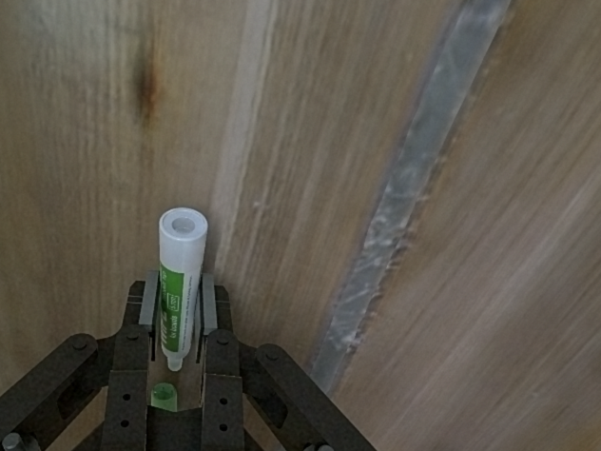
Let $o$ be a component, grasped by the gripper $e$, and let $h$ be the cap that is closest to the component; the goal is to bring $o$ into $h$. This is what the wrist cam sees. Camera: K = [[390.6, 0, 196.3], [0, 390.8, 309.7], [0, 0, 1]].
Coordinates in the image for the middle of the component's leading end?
(172,370)
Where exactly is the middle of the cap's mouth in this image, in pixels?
(164,391)
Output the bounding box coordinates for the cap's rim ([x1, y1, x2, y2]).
[153, 384, 174, 400]
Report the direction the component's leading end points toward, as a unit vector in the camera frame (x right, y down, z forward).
[-0.08, 0.59, 0.80]
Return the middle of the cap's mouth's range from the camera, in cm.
25.0 cm
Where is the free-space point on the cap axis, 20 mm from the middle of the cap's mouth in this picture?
(164,368)
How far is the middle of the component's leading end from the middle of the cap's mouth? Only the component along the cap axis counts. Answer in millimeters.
13.8 mm
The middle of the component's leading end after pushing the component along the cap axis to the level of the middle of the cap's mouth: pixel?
(172,386)
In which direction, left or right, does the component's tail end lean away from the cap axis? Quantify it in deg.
Right, 1°
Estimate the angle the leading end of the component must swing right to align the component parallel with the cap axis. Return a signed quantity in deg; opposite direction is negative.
+1
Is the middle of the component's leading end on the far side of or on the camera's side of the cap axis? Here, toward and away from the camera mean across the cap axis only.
Far side
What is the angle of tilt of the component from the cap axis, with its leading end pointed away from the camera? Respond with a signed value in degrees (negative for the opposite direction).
+18
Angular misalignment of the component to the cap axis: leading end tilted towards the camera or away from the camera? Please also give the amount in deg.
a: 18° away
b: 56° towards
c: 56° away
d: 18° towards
a
